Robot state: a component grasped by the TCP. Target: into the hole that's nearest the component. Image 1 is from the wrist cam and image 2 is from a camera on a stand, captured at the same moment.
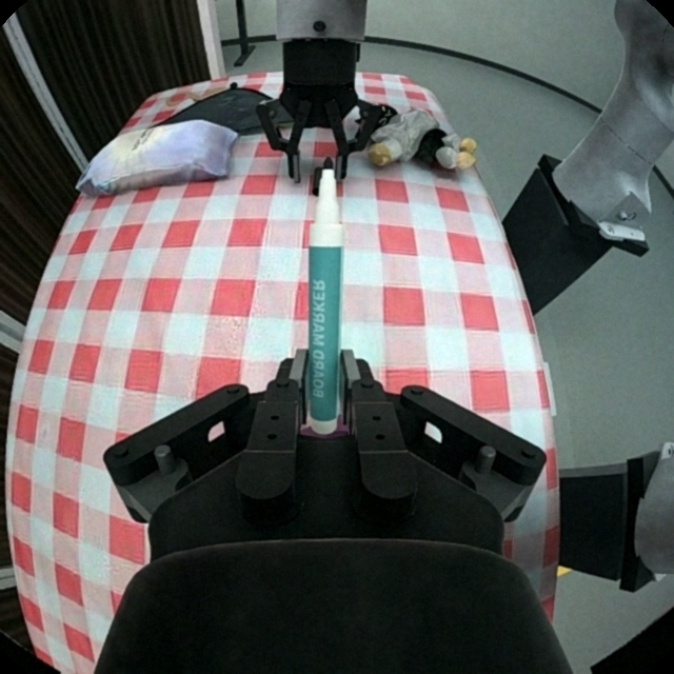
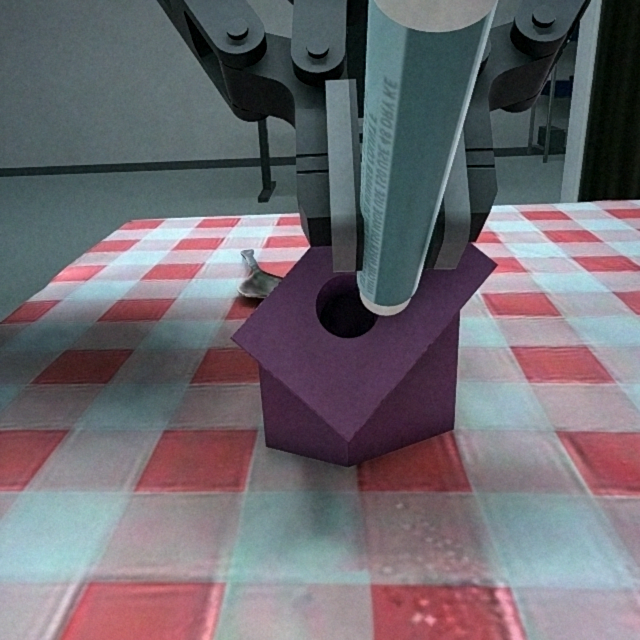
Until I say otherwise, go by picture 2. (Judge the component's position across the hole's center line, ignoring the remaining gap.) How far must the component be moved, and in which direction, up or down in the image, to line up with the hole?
3 mm down

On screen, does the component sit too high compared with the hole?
Yes

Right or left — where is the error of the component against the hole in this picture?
Right

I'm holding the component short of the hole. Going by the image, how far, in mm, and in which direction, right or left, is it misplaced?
10 mm, right

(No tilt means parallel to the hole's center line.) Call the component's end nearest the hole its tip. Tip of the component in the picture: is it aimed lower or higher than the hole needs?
lower
